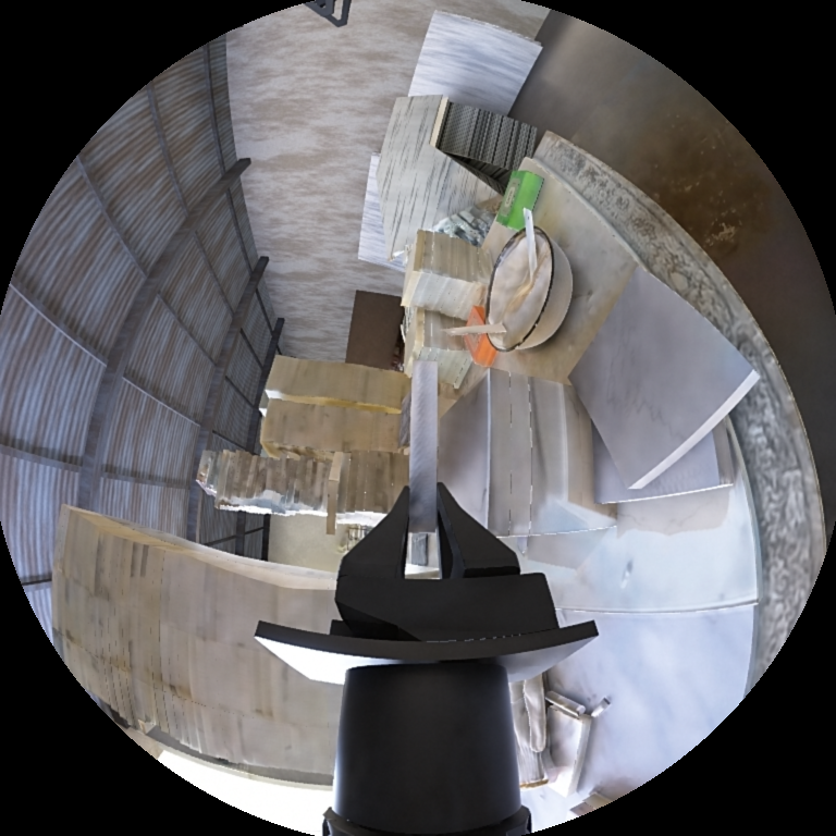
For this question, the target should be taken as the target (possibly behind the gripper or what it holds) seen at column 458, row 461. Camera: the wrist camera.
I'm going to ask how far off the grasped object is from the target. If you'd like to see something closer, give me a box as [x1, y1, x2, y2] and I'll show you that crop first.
[310, 290, 600, 580]
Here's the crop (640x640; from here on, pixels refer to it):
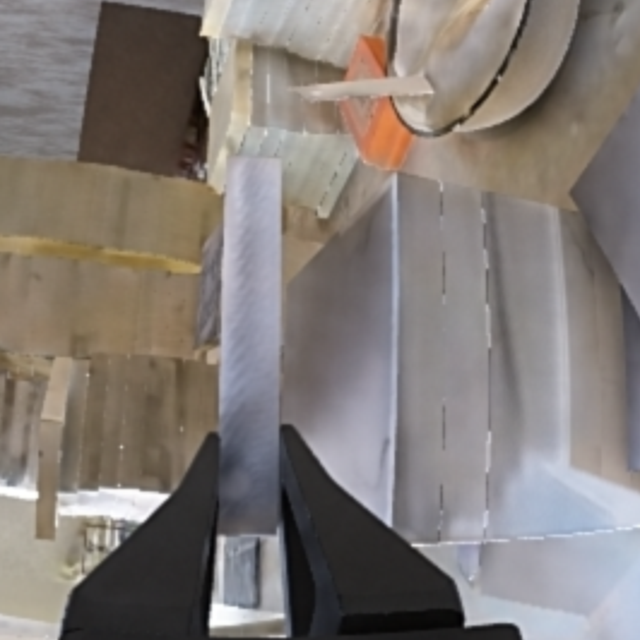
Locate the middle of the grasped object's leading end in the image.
(267, 358)
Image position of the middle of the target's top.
(328, 378)
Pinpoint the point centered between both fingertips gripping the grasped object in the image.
(249, 445)
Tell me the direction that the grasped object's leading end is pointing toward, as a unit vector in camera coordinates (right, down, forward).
[1.00, 0.03, 0.02]
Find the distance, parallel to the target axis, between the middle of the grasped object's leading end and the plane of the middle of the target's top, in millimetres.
21.4 mm
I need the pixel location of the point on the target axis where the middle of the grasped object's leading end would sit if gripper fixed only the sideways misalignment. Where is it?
(266, 372)
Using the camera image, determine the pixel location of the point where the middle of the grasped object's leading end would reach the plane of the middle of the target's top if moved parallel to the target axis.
(328, 364)
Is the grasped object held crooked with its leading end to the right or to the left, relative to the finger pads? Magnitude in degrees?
89.9° right
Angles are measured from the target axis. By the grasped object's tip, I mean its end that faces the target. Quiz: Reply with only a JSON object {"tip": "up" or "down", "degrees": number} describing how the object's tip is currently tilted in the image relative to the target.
{"tip": "up", "degrees": 4.3}
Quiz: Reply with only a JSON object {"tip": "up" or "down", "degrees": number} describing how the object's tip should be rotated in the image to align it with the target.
{"tip": "down", "degrees": 4.3}
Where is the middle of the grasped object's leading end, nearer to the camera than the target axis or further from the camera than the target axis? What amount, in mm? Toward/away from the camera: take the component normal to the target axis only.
Can't tell exactly from this view: somewhere between 6.0 mm nearer and 4.0 mm further. I'd look again from closer, or from another side.
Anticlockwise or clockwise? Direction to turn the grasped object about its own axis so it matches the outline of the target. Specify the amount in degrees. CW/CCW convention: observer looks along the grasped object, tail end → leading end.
3.5° anticlockwise
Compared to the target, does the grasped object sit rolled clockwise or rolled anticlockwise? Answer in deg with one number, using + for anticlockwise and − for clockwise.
-3.5
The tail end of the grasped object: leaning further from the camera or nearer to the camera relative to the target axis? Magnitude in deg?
11.2° further
